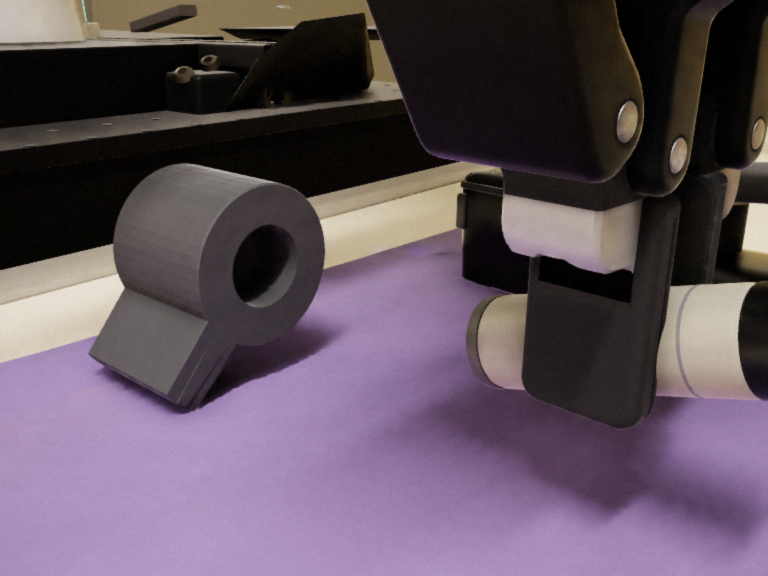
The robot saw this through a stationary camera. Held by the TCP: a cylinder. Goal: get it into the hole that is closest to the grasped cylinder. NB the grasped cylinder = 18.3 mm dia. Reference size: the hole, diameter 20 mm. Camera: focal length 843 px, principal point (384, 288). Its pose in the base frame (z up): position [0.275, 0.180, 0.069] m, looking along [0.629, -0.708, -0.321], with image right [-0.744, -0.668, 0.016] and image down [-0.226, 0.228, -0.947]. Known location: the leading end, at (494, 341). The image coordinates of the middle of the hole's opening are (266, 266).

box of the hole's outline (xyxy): [232, 224, 297, 307]
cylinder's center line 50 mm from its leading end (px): (755, 340)
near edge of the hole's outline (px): (235, 256)
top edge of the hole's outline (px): (279, 226)
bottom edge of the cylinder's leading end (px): (489, 388)
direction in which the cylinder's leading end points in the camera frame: [-0.70, 0.05, 0.71]
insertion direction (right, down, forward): [-0.74, -0.23, 0.63]
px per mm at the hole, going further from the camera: 3.1
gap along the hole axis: 62.3 mm
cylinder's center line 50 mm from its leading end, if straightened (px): (756, 426)
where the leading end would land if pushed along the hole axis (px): (281, 273)
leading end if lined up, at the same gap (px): (481, 335)
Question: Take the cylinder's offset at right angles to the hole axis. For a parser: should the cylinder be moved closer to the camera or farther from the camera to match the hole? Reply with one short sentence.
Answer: It should be moved closer to the camera.
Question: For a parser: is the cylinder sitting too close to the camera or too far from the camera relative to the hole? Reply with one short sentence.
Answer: It is too far from the camera.
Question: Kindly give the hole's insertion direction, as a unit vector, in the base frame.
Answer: [1.00, 0.00, 0.00]
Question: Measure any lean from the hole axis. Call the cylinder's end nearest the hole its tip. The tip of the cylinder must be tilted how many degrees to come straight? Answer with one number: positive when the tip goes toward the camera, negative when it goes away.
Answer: +8°
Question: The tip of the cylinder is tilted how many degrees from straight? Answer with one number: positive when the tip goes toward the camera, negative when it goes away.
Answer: -8°
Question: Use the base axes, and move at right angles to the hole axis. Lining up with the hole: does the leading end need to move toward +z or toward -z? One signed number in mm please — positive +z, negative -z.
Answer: 2.7
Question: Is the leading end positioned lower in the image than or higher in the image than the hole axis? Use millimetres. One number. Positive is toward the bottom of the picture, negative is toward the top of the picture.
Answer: 0.5
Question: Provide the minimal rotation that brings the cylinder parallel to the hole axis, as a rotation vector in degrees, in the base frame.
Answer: [0, -17, 1]
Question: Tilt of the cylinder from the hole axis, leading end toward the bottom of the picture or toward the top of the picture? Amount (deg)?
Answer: down, 14°
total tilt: 17°
